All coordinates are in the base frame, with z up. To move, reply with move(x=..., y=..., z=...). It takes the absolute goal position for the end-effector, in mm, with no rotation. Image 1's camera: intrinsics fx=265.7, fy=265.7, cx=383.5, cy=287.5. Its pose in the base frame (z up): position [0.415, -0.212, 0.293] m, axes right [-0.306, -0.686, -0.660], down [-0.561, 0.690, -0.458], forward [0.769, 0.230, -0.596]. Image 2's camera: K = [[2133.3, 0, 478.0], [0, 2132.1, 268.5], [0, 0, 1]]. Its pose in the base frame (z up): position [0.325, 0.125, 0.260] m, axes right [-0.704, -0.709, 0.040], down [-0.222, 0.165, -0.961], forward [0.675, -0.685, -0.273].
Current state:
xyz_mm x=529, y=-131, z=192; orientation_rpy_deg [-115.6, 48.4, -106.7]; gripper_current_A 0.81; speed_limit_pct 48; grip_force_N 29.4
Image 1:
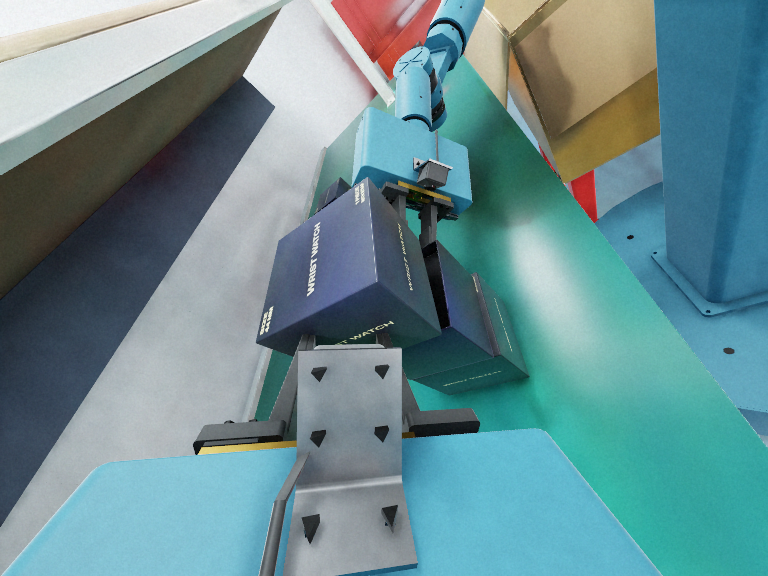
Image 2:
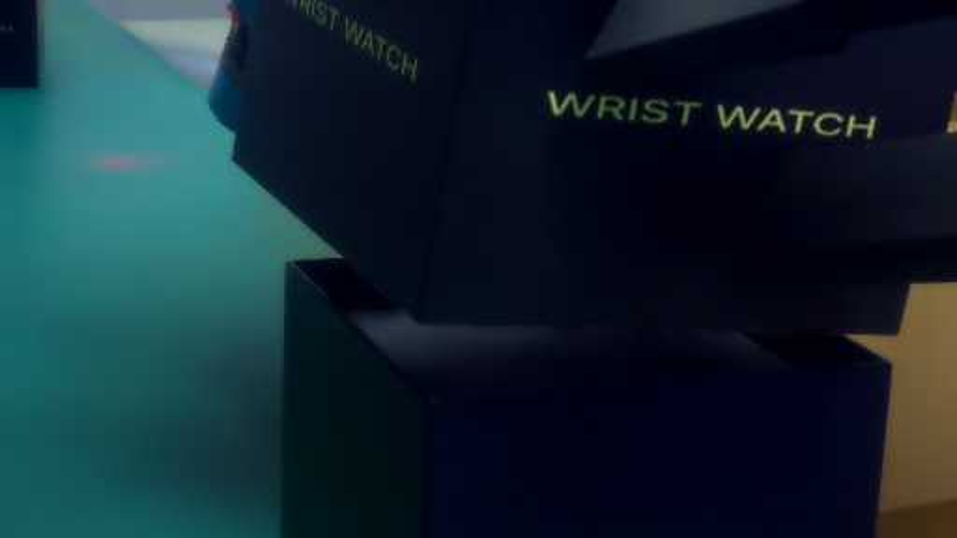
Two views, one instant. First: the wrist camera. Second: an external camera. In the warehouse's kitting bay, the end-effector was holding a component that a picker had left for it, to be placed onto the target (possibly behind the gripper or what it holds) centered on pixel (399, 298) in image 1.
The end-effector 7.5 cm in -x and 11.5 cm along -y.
move(x=454, y=-246, z=192)

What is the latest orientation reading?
[-115.6, 48.4, -106.7]
